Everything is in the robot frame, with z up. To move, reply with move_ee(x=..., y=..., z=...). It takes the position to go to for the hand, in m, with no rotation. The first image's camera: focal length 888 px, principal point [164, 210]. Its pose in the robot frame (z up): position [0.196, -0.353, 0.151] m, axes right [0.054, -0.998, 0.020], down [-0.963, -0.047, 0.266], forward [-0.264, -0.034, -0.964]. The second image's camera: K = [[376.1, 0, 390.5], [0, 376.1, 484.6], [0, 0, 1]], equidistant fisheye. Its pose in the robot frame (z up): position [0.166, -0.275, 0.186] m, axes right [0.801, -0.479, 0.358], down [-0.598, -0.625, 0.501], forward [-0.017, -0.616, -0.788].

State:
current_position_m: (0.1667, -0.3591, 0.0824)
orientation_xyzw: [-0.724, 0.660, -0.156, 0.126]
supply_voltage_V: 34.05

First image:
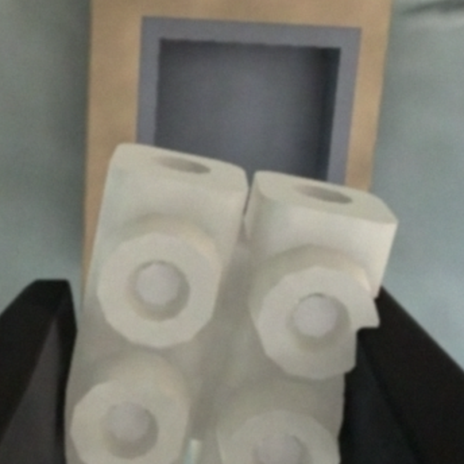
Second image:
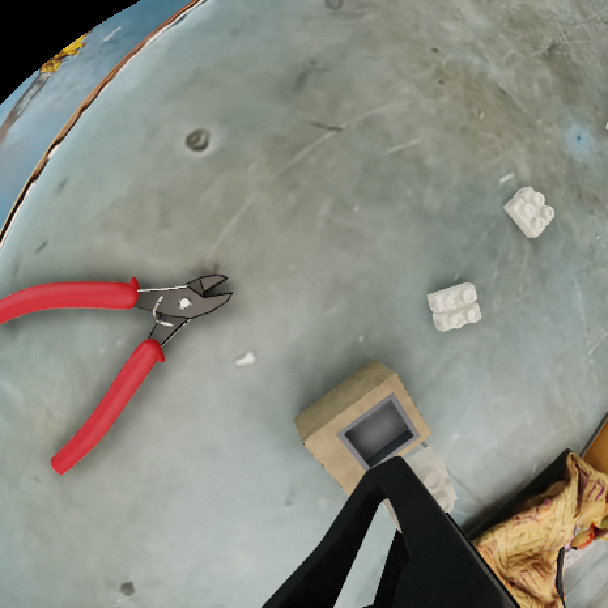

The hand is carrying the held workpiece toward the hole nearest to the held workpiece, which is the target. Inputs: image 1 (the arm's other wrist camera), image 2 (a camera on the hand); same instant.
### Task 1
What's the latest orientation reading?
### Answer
[-0.724, 0.660, -0.156, 0.126]
